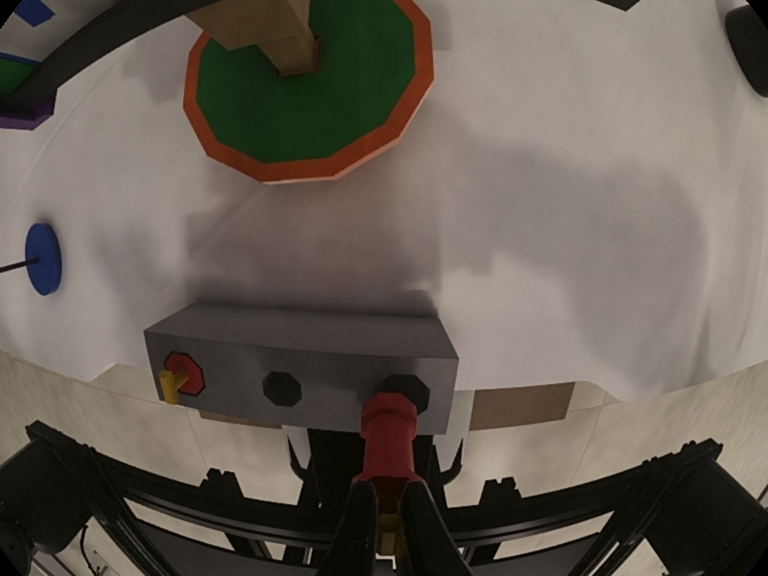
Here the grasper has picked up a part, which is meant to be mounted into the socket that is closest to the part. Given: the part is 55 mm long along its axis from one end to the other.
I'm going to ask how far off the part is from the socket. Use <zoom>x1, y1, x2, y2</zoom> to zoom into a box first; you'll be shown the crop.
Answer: <zoom>270, 310, 510, 550</zoom>
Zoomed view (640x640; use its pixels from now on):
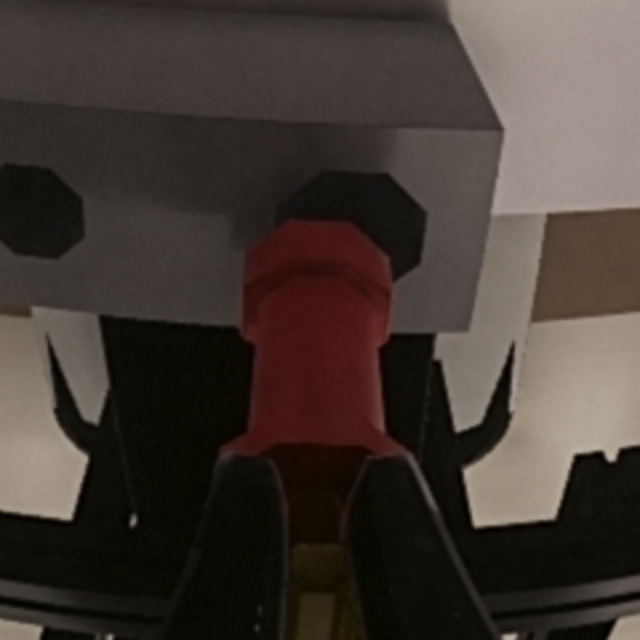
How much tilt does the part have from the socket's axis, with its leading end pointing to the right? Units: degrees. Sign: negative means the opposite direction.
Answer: 1
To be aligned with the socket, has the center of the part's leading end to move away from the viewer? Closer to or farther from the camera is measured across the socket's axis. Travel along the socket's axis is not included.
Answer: No
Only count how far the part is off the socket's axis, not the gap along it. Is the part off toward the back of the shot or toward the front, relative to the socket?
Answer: Toward the back
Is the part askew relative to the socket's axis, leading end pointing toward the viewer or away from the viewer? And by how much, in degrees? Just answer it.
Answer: 0°
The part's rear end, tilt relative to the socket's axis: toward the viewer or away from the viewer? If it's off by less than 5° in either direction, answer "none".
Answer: none
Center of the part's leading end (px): x=315, y=274
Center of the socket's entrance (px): x=349, y=236
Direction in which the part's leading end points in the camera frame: [0.01, -0.24, 0.97]
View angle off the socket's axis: 34°
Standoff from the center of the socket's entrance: 6.8 mm
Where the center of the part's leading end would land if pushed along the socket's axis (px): x=315, y=246
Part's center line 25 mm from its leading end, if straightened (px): x=317, y=401
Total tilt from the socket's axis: 1°
